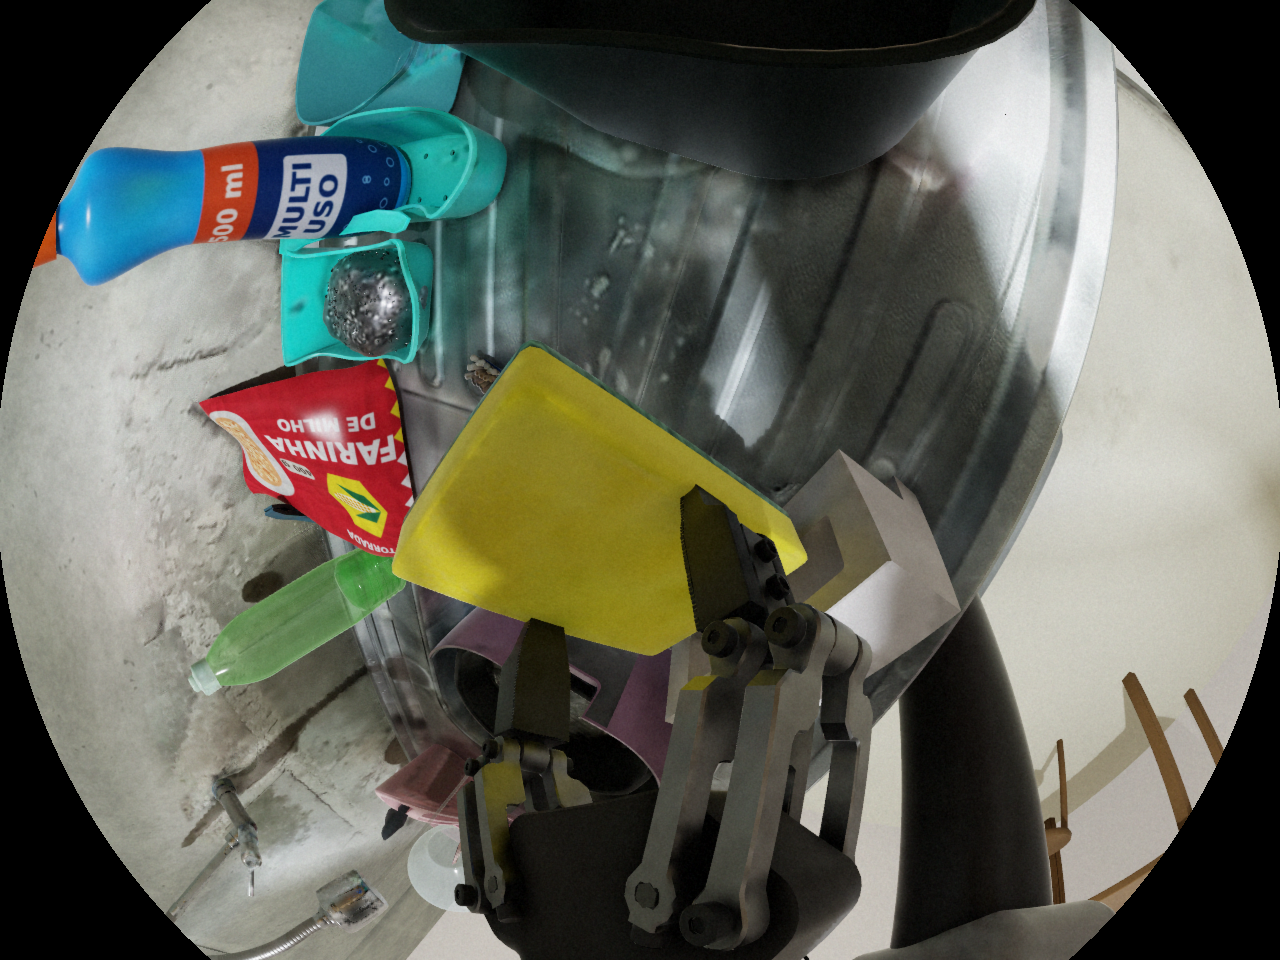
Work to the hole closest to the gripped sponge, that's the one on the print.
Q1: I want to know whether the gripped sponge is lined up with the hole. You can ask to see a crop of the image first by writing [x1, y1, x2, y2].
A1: [320, 260, 960, 900]
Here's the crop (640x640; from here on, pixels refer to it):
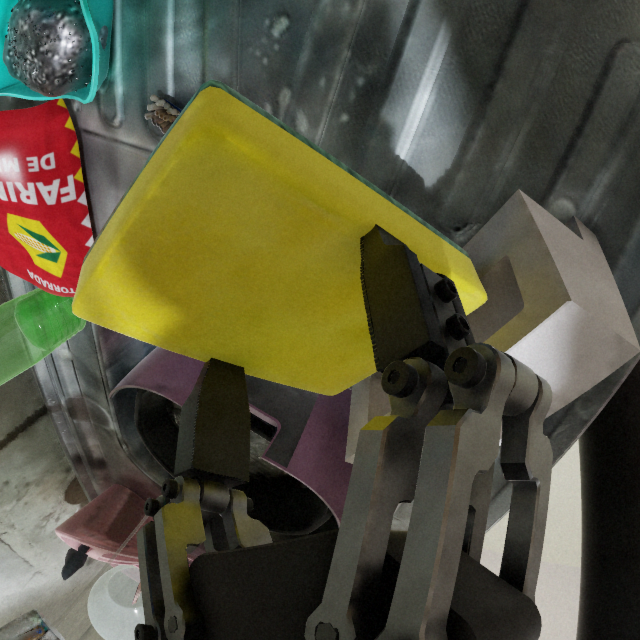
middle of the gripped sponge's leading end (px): [398, 331]
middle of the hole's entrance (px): [434, 349]
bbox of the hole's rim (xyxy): [367, 253, 525, 427]
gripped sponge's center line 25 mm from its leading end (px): [356, 314]
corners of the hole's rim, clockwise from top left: [370, 375], [507, 253], [525, 307], [367, 427]
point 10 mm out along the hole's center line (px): [414, 339]
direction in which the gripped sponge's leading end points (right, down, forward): [0.73, 0.42, 0.54]
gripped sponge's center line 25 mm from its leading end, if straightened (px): [347, 305]
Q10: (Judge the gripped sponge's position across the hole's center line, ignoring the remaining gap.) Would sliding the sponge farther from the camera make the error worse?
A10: Yes
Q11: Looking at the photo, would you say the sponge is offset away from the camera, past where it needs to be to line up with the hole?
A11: Yes
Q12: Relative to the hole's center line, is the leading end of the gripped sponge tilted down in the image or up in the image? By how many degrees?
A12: 3° up
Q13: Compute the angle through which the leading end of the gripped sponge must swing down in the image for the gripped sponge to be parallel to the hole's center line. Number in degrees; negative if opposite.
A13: 3
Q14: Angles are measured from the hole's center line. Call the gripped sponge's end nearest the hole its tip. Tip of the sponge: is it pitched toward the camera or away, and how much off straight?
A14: Away, 21°
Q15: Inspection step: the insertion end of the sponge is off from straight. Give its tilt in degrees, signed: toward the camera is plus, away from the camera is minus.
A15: -21°
